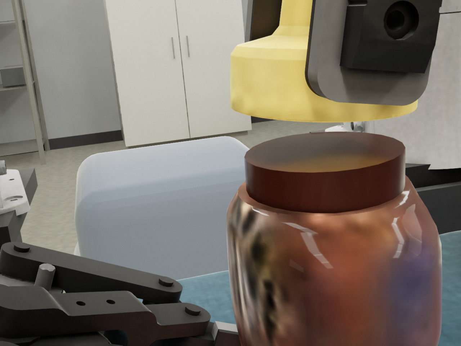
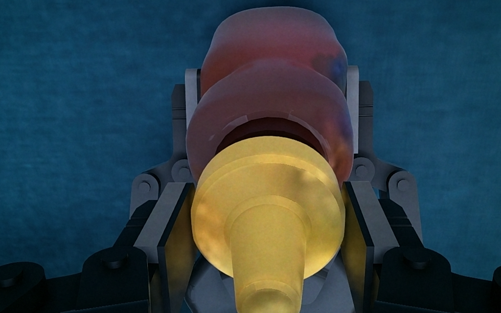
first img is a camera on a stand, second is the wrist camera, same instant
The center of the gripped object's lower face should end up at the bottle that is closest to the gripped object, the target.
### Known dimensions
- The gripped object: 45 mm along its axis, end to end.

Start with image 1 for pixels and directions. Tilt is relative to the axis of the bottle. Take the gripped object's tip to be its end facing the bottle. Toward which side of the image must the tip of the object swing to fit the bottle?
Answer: Right
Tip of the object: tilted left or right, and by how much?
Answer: Left by 3°
